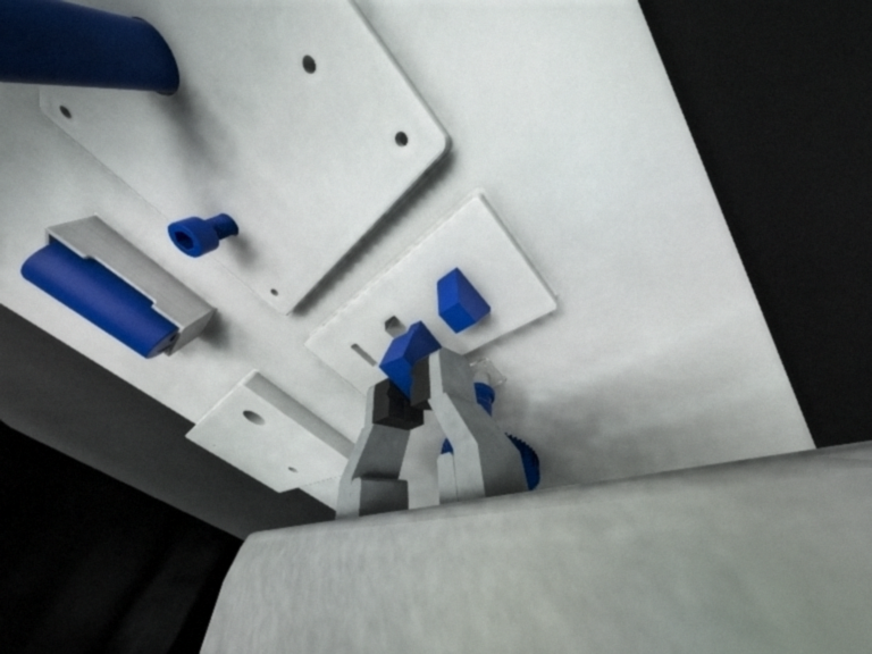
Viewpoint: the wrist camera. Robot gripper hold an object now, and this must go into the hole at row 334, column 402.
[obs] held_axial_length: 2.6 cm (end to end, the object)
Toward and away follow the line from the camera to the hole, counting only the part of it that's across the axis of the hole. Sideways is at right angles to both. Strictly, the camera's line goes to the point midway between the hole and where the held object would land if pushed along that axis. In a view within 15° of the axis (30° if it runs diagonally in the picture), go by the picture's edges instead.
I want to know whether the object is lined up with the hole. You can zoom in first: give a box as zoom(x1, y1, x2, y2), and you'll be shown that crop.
zoom(360, 280, 480, 400)
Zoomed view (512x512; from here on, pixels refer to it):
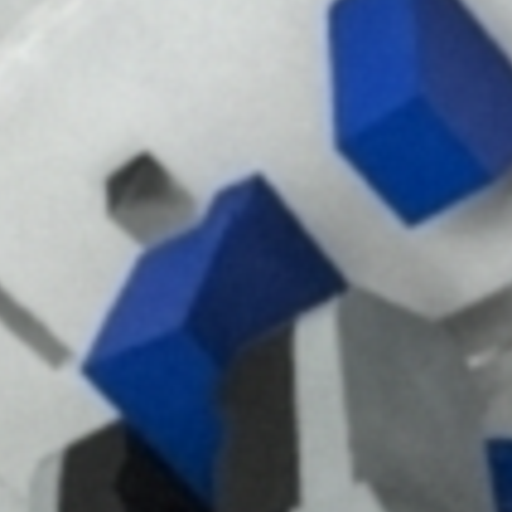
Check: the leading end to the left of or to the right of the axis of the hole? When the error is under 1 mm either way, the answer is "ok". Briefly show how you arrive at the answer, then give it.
Leading end at [276, 244], hole at [179, 234]
Gap along the axis ≈ 0.4 mm
Pushed straight in, it lands at [278, 241]
Its miss has a component of 92.1 px to the right
Scale that way ≈ 9.48 px/mm
Offset = 92.1 / 9.48 = 9.7 mm
Final answer: Right
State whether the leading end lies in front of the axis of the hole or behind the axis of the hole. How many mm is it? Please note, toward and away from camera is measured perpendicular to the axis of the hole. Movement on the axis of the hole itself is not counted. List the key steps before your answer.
Leading end at [276, 244], hole at [179, 234]
Gap along the axis ≈ 0.4 mm
Pushed straight in, it lands at [278, 241]
Its miss has a component of 35.5 px toward the viewer
Scale that way ≈ 7.02 px/mm
Offset = 35.5 / 7.02 = 5.1 mm
Final answer: 5.1 mm in front
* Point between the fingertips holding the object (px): [239, 381]
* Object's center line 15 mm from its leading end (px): [238, 342]
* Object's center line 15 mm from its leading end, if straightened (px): [235, 342]
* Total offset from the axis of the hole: 11.0 mm
